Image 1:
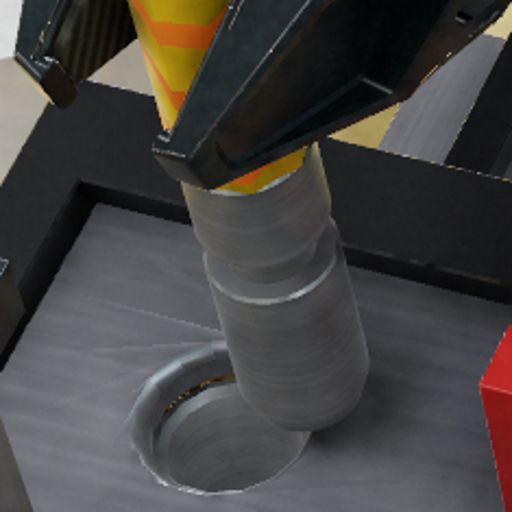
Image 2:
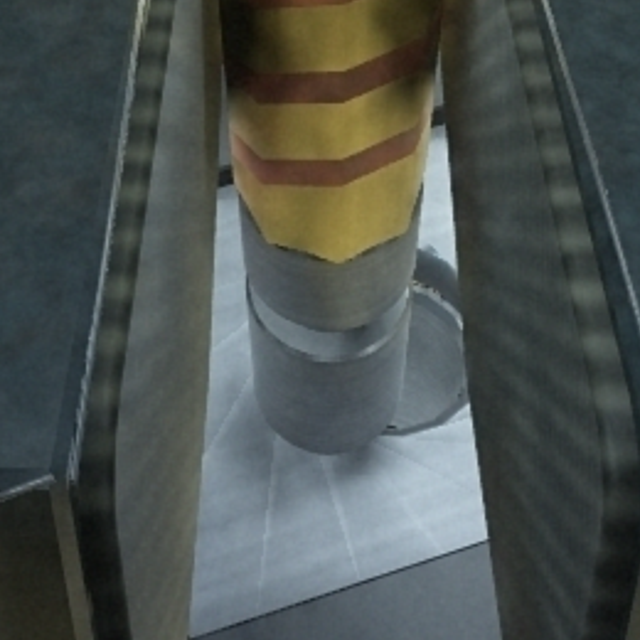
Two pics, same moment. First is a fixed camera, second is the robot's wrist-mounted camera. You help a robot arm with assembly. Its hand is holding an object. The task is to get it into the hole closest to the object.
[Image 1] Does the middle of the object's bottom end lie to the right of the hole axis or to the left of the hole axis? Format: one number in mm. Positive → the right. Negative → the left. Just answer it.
7.8
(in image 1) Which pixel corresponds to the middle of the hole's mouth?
(226, 416)
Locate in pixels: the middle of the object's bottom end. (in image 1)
(308, 388)
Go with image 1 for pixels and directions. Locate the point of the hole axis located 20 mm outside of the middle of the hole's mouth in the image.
(188, 280)
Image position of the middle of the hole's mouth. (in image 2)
(388, 335)
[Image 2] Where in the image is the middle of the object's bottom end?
(327, 394)
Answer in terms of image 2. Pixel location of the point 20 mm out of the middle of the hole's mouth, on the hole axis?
(394, 219)
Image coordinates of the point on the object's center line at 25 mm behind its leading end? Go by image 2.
(329, 248)
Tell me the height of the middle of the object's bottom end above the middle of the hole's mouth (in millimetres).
1.7
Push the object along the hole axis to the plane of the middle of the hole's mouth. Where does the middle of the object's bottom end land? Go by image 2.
(327, 402)
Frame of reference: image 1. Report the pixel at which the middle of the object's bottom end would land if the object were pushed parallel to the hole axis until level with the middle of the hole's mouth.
(311, 399)
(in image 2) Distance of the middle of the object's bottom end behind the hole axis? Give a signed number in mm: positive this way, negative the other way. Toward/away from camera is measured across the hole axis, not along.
-6.1
